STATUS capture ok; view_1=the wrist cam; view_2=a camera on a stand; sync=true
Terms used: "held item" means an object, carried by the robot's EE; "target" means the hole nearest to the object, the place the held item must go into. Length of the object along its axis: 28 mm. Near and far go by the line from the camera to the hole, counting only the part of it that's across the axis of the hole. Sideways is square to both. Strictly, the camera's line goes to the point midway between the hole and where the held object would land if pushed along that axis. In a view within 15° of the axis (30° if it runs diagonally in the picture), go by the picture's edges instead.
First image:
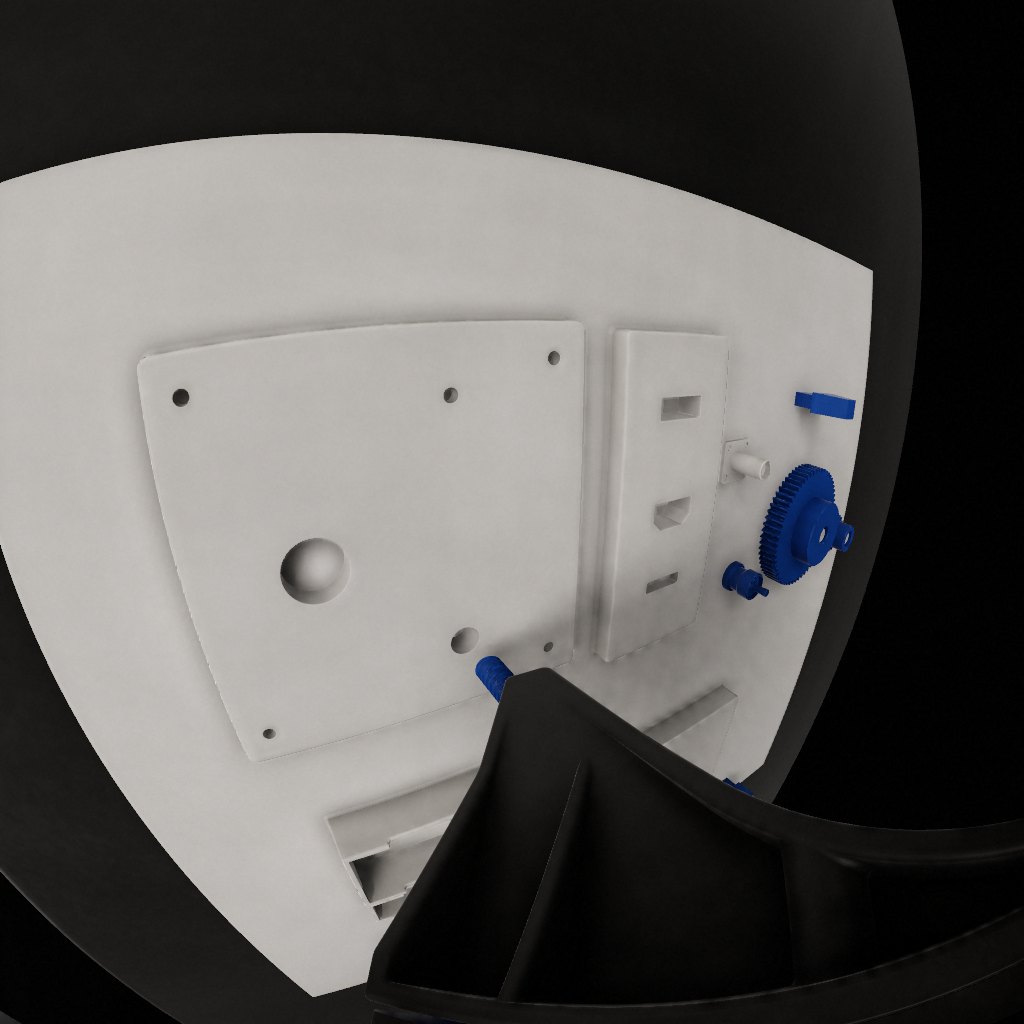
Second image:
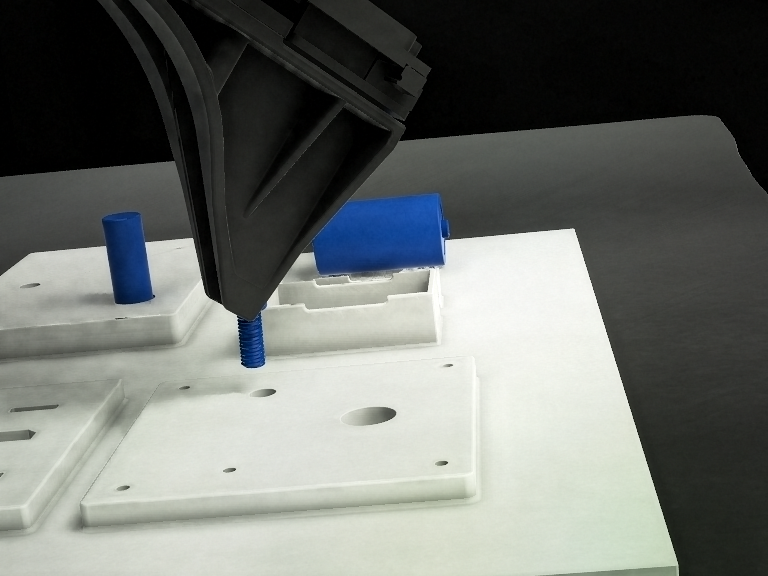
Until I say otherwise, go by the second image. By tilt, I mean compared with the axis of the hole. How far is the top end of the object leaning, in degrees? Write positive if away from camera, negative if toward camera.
-7°
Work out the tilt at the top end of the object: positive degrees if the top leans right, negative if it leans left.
+2°
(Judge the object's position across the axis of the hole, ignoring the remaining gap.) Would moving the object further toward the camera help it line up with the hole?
Yes
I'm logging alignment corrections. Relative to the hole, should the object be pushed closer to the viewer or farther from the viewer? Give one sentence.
It should be pushed closer to the viewer.
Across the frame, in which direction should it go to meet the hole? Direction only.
right
